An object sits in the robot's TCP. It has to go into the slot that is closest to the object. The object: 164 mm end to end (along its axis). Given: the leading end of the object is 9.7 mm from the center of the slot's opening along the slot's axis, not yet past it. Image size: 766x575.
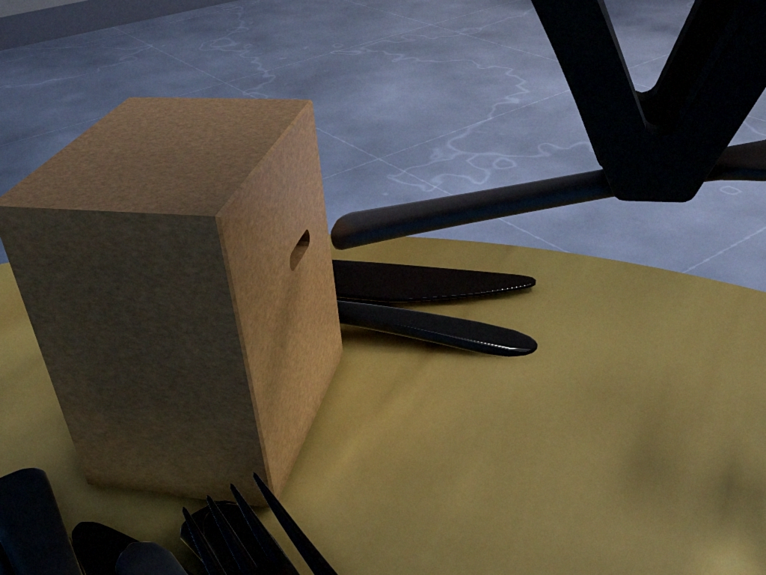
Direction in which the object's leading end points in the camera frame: [-0.93, 0.14, 0.35]

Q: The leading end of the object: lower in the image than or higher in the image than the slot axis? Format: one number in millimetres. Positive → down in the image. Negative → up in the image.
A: -4.4
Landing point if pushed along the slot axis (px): (296, 230)

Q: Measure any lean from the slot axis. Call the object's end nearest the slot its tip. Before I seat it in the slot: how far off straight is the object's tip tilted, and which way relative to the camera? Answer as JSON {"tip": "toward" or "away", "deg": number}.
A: {"tip": "away", "deg": 7}

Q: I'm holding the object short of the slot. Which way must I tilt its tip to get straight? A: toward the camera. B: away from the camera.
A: A
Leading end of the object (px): (336, 232)

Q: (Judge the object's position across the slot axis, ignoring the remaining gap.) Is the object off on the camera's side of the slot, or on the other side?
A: the camera's side

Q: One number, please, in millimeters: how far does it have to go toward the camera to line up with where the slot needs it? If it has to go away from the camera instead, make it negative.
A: -3.5 mm
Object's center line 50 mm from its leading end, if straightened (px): (562, 243)
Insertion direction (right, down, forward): [-0.97, -0.06, 0.23]
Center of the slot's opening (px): (300, 249)

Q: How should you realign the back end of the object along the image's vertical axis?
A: Tilt it down

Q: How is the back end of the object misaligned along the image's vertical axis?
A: Tilted up
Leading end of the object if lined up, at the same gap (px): (340, 252)
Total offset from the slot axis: 5.6 mm
